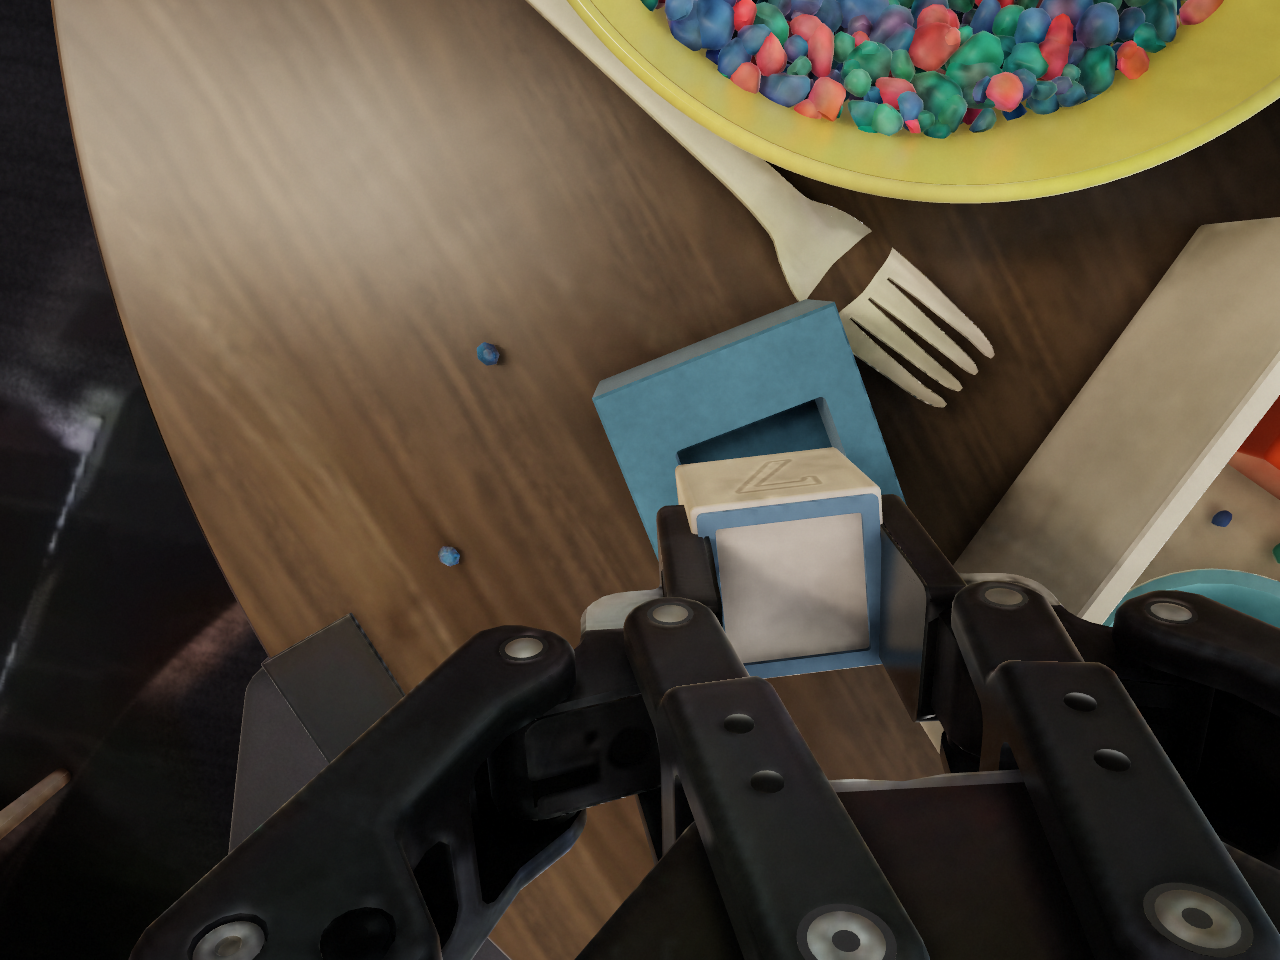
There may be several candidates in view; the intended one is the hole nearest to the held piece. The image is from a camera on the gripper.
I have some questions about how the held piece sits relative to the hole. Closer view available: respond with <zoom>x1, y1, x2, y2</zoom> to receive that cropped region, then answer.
<zoom>540, 320, 990, 770</zoom>
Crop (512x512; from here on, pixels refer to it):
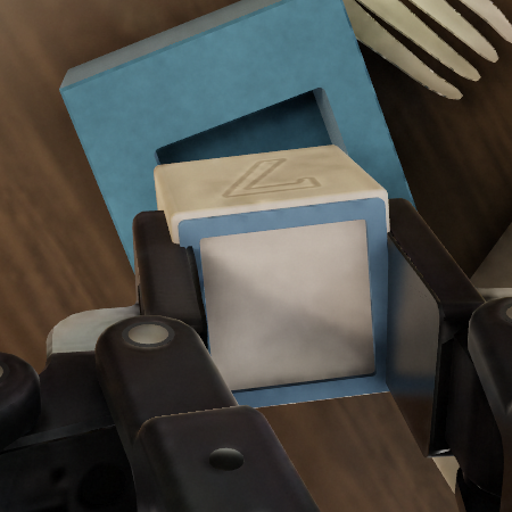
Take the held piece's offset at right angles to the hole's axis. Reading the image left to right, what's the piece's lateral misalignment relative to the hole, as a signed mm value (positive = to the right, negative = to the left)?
-6.0 mm
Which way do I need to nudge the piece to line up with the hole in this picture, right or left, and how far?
Right, 6.0 mm
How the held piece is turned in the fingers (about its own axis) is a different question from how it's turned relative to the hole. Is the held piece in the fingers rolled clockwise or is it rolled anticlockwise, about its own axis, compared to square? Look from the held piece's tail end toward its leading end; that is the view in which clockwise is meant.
Anticlockwise
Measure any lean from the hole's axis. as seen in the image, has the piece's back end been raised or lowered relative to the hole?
it's been lowered.
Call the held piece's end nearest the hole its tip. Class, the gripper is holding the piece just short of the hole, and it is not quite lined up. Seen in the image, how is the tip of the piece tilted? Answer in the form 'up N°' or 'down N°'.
up 2.8°
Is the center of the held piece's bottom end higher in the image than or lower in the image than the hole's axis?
Lower
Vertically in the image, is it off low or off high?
Low
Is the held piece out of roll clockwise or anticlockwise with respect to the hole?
Clockwise
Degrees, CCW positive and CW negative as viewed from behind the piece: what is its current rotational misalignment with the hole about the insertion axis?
-15.0°
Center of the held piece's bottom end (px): [253, 242]
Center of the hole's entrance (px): [268, 201]
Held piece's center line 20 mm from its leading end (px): [277, 283]
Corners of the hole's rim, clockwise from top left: [152, 150], [322, 84], [383, 250], [216, 313]
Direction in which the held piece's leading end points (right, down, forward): [-0.06, -0.24, 0.97]
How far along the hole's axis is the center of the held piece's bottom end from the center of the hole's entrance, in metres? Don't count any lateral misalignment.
Can't tell exactly from nearly end-on: about 0.0180 to 0.0400 m. A look from the side would help.
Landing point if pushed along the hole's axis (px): [236, 207]
